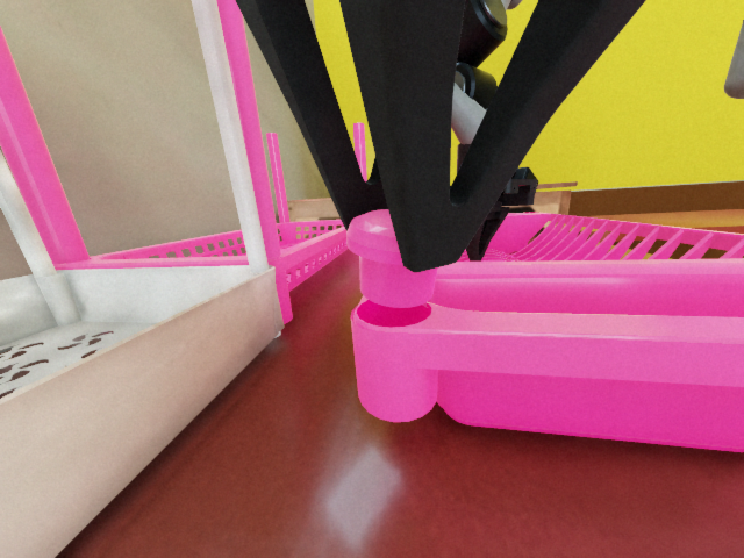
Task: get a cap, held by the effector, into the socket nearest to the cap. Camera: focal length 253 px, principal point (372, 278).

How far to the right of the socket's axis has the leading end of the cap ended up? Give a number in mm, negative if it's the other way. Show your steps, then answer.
Bottom at (396, 288), socket at (393, 309)
Gap along the axis ≈ 7.8 mm
Pushed straight in, it lands at (396, 311)
Its miss has a component of 3.2 px to the right
Scale that way ≈ 3.17 px/mm
Offset = 3.2 / 3.17 = 1.0 mm
So: +1.0

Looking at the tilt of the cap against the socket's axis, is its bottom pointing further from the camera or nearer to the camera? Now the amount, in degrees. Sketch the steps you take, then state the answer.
Bottom at (396, 288)
10 mm back along its center line: (398, 257)
If it were straight, that would be at (395, 255)
The difference has a component of 1.2 px nearer to the camera
At about 0.74 px/mm, that's 1.2 / 0.74 = 1.6 mm
Its top leans asin(1.6 / 10) = 9° that way, so its bottom points further from the camera
So: further, 9°

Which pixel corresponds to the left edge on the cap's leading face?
(360, 285)

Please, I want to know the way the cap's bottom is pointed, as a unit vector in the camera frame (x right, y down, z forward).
[-0.03, 0.89, 0.45]
